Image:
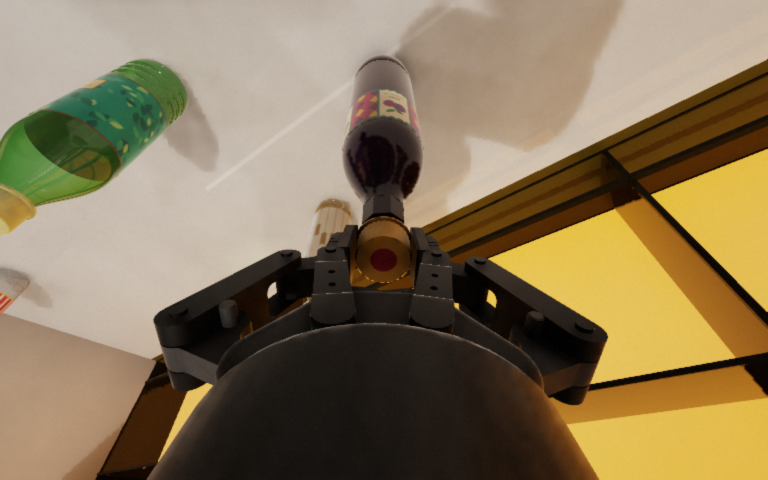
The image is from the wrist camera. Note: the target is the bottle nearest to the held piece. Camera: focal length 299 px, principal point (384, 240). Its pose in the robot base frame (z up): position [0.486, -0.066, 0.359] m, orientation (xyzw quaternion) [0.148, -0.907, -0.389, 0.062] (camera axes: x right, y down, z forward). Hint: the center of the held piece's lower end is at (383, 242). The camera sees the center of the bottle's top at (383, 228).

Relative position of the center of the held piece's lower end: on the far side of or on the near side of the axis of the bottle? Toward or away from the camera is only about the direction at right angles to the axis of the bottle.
Far side
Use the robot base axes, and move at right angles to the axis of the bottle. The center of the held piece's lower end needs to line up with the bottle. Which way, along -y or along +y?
-y
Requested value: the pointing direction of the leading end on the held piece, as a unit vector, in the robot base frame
[-0.10, 0.32, -0.94]
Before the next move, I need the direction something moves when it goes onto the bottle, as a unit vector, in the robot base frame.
[0.00, 0.00, -1.00]
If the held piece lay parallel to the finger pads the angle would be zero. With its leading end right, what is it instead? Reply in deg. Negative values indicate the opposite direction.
-1
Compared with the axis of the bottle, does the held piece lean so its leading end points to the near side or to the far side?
Far side
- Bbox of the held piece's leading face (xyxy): [355, 216, 411, 266]
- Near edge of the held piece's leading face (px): (383, 216)
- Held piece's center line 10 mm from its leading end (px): (383, 250)
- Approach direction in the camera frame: [0.00, -0.72, 0.69]
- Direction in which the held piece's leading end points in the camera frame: [0.00, -0.45, 0.89]
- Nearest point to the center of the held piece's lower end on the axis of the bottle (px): (383, 237)
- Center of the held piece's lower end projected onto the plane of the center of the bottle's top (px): (383, 233)
